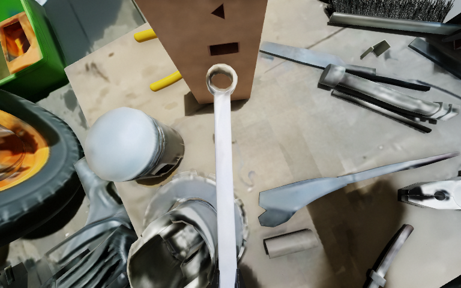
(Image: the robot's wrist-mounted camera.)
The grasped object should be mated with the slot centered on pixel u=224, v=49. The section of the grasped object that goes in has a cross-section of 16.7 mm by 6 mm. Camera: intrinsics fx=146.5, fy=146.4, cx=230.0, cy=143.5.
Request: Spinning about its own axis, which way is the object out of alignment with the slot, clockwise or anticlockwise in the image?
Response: It's out clockwise.
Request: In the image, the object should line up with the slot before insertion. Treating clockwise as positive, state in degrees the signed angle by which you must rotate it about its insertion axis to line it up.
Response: -11°
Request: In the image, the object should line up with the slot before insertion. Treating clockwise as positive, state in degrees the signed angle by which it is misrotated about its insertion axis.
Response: +11°
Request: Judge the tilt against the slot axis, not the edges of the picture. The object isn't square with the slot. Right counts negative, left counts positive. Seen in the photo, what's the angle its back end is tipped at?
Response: 4°
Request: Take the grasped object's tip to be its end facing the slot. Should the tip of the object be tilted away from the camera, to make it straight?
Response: Yes
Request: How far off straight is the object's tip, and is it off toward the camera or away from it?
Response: 3°, toward the camera
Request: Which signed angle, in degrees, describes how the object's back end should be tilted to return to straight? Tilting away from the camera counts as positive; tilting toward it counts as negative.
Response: -3°
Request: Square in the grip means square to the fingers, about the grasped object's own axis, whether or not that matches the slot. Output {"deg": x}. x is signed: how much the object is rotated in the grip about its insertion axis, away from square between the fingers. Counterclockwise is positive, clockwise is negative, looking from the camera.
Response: {"deg": -8}
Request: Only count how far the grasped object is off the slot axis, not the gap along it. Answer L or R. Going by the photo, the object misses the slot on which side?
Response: L
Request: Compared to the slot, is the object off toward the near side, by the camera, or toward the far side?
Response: Toward the near side, 13.7 mm.
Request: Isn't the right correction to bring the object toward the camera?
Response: No
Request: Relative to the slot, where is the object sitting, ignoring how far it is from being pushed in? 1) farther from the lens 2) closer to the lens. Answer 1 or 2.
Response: 2
